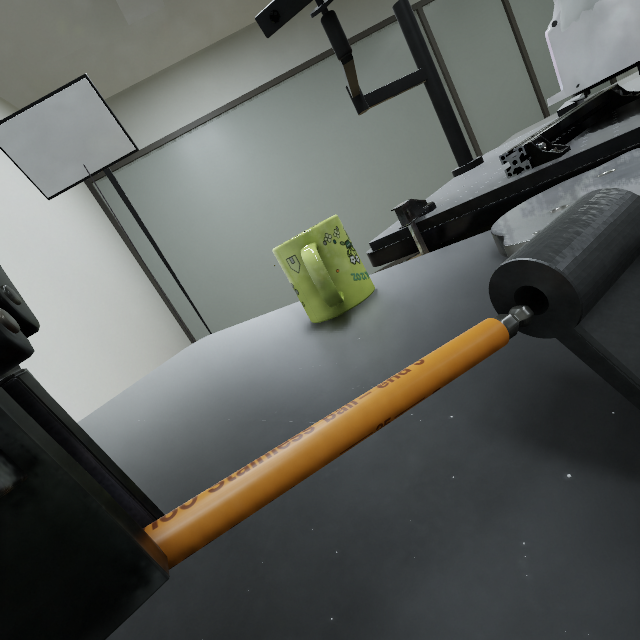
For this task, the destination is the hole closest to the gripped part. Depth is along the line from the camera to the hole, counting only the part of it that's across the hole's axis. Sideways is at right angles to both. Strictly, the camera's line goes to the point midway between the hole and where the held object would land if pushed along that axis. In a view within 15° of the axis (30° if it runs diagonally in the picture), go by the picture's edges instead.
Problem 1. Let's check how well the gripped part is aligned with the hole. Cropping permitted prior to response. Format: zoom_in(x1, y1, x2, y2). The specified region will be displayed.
zoom_in(450, 250, 580, 380)
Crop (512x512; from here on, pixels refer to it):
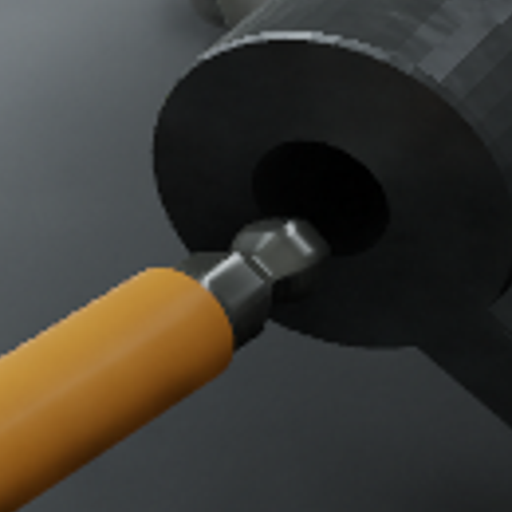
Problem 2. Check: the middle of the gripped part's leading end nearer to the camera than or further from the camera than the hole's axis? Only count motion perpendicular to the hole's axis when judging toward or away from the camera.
Further
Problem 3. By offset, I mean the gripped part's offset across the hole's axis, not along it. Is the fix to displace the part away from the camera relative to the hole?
No
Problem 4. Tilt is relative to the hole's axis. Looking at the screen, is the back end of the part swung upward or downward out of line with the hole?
upward
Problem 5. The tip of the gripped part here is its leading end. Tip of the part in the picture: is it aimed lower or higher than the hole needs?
lower
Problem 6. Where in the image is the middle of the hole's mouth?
(318, 199)
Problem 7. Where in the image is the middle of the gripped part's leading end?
(301, 246)
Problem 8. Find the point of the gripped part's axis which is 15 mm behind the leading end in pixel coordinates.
(146, 345)
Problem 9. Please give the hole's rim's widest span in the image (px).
145 px
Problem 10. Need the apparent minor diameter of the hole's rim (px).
105 px
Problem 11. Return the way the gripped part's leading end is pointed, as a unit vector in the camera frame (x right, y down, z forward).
[0.83, -0.41, 0.38]
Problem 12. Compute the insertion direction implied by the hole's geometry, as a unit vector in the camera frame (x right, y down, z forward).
[0.74, -0.52, 0.42]
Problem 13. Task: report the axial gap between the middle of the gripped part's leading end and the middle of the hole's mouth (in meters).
0.0025 m
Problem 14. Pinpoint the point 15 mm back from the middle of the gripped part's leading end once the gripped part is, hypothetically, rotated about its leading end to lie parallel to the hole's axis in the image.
(172, 373)
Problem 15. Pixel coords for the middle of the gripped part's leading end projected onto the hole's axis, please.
(298, 218)
